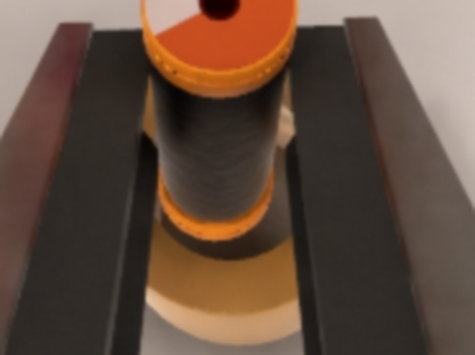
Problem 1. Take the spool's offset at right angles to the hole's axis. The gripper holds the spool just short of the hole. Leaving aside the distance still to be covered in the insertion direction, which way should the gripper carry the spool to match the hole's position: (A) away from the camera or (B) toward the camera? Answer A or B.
A

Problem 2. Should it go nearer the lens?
No

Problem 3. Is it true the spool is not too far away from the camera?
Yes

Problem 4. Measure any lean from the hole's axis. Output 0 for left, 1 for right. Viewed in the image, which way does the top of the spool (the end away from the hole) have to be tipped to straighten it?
0

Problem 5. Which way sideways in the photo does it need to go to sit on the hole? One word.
right
